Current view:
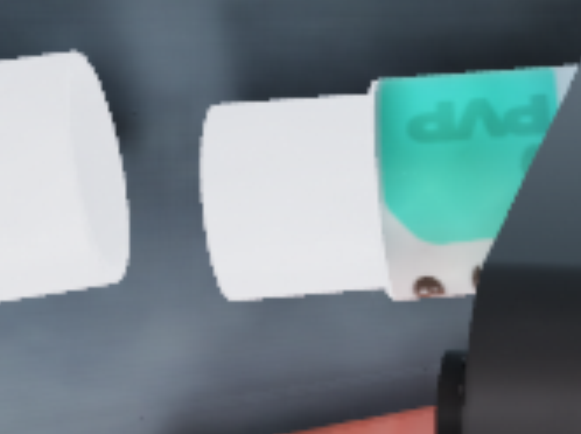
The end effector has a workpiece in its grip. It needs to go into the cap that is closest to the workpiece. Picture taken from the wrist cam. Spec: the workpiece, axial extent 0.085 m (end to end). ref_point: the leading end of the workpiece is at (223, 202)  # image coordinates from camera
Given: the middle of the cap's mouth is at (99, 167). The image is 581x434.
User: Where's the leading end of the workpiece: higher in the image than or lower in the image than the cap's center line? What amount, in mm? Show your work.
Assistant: Leading end at (223, 202), cap at (99, 167)
Gap along the axis ≈ 11.1 mm
Pushed straight in, it lands at (111, 220)
Its miss has a component of 54.1 px toward the bottom of the picture
Scale that way ≈ 9.9 px/mm
Offset = 54.1 / 9.9 = 5.5 mm
So: 5.5 mm lower

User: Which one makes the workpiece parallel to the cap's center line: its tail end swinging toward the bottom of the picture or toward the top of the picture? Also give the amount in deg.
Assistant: 4° up

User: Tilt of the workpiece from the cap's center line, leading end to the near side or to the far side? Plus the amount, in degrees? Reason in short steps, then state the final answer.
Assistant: If it were straight, the workpiece would be seen about 83° from end-on
It's seen about 79° from end-on
Its tail end leans 83 - 79 = 4° to the near side, so its leading end points to the far side
So: 4° to the far side

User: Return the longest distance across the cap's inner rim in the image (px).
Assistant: 204

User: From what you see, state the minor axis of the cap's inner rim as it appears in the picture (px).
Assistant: 43

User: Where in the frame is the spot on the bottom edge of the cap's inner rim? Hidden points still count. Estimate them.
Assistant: (116, 267)

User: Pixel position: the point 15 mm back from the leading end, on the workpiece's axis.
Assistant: (371, 191)

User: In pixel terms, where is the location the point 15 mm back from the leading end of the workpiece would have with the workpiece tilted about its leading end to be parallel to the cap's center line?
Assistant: (370, 180)
